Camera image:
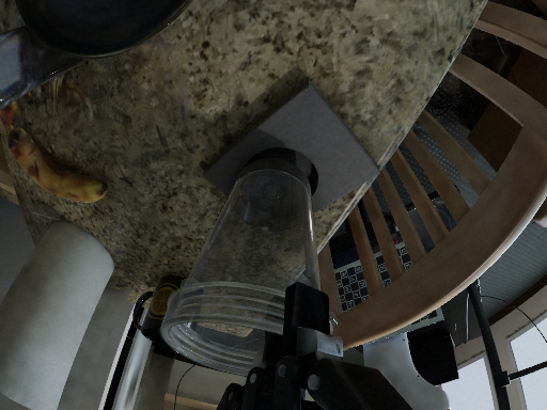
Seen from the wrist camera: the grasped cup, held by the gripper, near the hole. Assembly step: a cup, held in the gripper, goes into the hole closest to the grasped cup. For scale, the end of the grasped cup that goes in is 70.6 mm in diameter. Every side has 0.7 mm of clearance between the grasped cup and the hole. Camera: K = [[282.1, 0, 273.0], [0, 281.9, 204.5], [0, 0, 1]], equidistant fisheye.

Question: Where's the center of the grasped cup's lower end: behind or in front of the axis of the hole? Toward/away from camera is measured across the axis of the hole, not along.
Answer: Behind

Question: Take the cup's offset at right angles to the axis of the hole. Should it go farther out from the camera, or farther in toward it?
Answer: Farther in toward the camera, 4.7 mm.

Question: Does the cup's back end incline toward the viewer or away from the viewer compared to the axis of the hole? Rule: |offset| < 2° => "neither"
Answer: neither

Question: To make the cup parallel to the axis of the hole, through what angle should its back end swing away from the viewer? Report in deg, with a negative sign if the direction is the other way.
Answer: -1

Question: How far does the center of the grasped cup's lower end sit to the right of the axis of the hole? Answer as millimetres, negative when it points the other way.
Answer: -5.5

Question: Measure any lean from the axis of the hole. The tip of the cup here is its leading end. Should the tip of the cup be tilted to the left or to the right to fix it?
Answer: The tip should be tilted to the left.

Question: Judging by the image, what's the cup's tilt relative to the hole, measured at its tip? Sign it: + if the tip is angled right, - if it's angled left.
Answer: 2°

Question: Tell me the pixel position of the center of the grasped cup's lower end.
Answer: (273, 188)

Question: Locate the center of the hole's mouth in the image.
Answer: (280, 180)

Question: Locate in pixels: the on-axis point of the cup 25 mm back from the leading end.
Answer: (270, 205)

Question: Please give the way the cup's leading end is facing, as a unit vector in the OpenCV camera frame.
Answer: [0.11, -0.65, 0.75]

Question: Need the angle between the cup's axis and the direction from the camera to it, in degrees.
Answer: 38°

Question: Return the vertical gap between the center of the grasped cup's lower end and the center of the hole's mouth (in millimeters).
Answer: 6.5 mm

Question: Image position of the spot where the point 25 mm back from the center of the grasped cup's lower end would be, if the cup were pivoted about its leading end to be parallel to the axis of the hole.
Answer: (271, 205)

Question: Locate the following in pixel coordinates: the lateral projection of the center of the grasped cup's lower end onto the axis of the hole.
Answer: (280, 184)

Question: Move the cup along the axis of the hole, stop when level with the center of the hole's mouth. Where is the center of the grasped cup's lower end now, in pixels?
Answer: (274, 184)
